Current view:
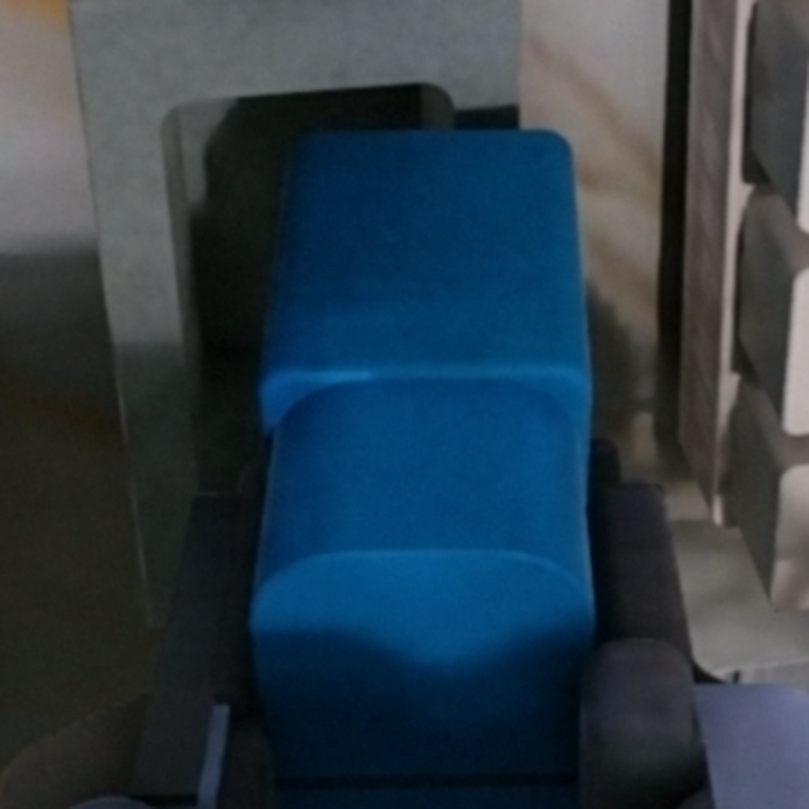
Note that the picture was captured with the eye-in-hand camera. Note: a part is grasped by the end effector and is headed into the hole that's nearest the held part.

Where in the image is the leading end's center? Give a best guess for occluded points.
[435, 341]
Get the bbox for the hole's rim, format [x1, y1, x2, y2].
[157, 79, 456, 531]
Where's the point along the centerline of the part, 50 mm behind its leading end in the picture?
[428, 714]
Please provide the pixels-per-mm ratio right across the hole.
8.1
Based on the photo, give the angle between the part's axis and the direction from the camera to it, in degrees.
43.4°
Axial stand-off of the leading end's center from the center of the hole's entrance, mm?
5 mm
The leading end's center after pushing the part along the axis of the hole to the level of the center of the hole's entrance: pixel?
[429, 315]
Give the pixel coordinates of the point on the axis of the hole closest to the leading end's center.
[323, 347]
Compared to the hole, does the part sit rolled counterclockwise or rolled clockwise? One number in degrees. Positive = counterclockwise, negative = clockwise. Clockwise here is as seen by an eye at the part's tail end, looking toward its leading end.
0.7
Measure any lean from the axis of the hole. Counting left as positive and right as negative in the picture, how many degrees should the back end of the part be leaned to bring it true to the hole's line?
-8.7°
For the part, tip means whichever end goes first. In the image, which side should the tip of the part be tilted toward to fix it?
Left
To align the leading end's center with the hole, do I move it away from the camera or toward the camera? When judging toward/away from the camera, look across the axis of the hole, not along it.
toward
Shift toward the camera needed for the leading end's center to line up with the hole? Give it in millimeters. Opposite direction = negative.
2
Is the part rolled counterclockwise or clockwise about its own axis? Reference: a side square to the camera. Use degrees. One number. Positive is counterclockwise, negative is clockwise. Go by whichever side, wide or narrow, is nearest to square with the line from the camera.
1.8
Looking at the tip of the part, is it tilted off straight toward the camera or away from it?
Toward
